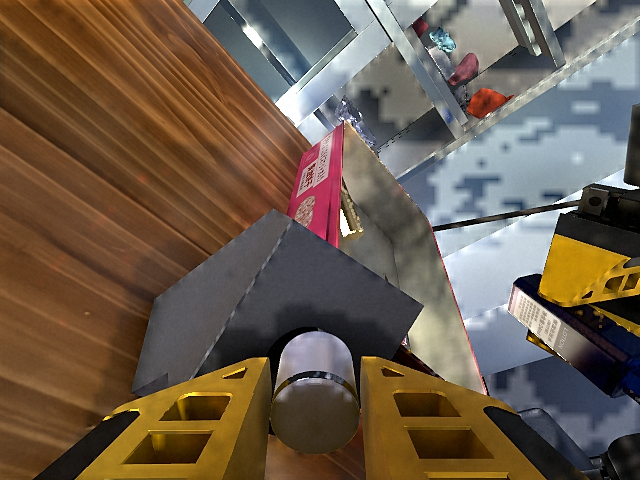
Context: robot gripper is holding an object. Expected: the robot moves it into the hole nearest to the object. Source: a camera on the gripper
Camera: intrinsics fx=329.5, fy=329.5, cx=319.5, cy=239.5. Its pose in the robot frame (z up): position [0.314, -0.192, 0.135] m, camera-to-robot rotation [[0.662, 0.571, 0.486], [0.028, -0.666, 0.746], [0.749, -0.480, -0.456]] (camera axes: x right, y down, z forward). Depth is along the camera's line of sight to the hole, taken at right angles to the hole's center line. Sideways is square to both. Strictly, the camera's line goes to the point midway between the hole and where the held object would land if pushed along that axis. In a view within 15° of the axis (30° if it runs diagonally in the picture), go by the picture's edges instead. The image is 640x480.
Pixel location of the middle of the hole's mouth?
(300, 362)
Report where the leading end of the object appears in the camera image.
(316, 361)
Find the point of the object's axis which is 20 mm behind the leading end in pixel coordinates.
(315, 413)
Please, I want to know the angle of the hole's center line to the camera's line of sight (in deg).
41°
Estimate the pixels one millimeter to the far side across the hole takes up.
2.4
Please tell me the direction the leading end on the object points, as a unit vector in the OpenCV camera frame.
[0.00, -0.28, 0.96]
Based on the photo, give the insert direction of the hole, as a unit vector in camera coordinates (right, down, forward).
[-0.42, -0.24, 0.87]
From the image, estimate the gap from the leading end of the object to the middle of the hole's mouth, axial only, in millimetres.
9.5 mm
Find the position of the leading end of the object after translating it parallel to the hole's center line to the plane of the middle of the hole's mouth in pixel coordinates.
(304, 345)
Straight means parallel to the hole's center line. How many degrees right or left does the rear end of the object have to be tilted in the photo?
22° right.
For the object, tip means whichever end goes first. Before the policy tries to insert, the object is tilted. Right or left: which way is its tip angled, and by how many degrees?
Right, 22 degrees
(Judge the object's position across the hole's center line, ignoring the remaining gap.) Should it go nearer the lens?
No
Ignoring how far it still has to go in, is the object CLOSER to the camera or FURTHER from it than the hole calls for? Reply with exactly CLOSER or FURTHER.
CLOSER
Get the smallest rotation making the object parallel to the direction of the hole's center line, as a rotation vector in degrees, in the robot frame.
[-17, 11, 15]
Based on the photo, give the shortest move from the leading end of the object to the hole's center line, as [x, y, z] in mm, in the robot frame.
[2.9, -3.2, -4.3]
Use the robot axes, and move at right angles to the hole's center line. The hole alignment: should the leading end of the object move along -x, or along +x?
+x
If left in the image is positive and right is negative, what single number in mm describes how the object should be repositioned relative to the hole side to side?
+4.1 mm
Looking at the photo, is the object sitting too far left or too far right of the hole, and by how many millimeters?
Too far right, 4.1 mm
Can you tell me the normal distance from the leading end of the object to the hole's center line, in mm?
6.1 mm
